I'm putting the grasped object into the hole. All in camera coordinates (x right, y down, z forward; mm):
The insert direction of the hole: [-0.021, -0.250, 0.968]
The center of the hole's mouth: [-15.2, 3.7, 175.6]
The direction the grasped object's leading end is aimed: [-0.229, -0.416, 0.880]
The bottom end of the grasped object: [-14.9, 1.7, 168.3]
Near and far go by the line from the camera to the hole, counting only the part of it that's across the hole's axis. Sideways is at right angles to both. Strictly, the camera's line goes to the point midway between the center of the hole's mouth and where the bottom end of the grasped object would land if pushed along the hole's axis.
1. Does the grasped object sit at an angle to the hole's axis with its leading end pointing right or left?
left

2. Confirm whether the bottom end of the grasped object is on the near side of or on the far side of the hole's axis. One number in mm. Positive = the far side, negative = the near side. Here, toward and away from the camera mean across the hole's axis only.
-4

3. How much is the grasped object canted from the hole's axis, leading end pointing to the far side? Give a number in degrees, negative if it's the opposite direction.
-7
